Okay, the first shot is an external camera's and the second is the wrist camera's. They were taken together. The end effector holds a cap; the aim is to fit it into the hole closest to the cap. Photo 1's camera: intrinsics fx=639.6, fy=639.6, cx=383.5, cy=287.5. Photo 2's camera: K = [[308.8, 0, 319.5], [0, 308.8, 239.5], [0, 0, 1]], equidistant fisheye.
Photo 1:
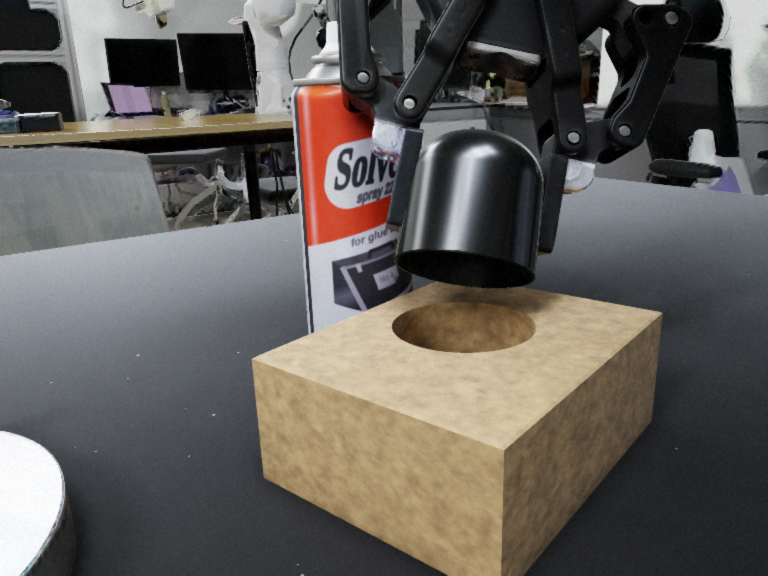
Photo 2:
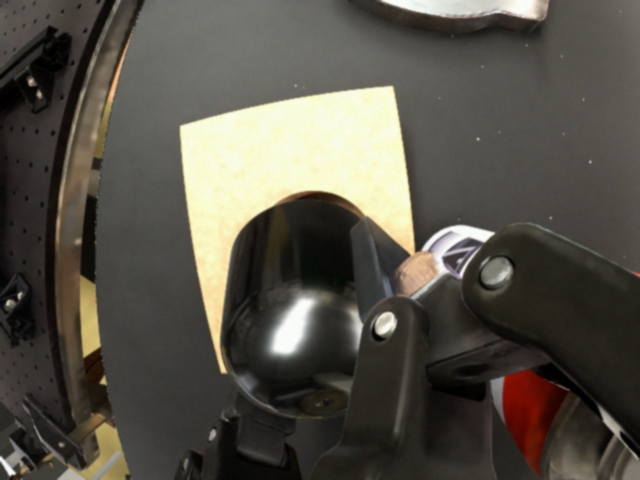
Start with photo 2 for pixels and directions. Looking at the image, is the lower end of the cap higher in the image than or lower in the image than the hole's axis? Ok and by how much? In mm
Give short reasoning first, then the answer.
Leading end at [304, 265], hole at [313, 256]
Gap along the axis ≈ 21.7 mm
Pushed straight in, it lands at [312, 255]
Its miss has a component of 0.8 px toward the top of the picture
Scale that way ≈ 2.32 px/mm
Offset = 0.8 / 2.32 = 0.3 mm
=> 0.3 mm higher

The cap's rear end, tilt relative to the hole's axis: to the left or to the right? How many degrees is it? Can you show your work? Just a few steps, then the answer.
Leading end at [304, 265]
50 mm back along its center line: [322, 394]
If it were straight, that would be at [265, 317]
The difference has a component of 48.2 px to the right
At about 4.46 px/mm, that's 48.2 / 4.46 = 10.8 mm
Its rear end leans asin(10.8 / 50) = 12° that way, so its leading end points to the left
=> 12° right

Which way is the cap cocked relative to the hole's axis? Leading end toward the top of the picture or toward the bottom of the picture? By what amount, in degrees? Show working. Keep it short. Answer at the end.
Leading end at [304, 265]
50 mm back along its center line: [322, 394]
If it were straight, that would be at [265, 317]
The difference has a component of 87.5 px toward the bottom of the picture
At about 3.84 px/mm, that's 87.5 / 3.84 = 22.8 mm
Its rear end leans asin(22.8 / 50) = 27° that way, so its leading end points toward the top of the picture
=> 27° up
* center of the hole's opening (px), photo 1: [463, 324]
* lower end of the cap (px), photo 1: [463, 271]
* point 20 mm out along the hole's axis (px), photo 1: [463, 275]
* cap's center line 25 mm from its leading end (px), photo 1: [471, 208]
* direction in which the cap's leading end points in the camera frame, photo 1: [-0.16, 0.97, -0.19]
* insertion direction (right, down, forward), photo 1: [0.03, 0.95, 0.30]
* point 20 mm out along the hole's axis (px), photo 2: [306, 265]
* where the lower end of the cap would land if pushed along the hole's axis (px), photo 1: [463, 325]

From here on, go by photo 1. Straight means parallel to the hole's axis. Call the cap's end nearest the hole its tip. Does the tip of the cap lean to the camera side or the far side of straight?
It leans to the camera side, by 29°.
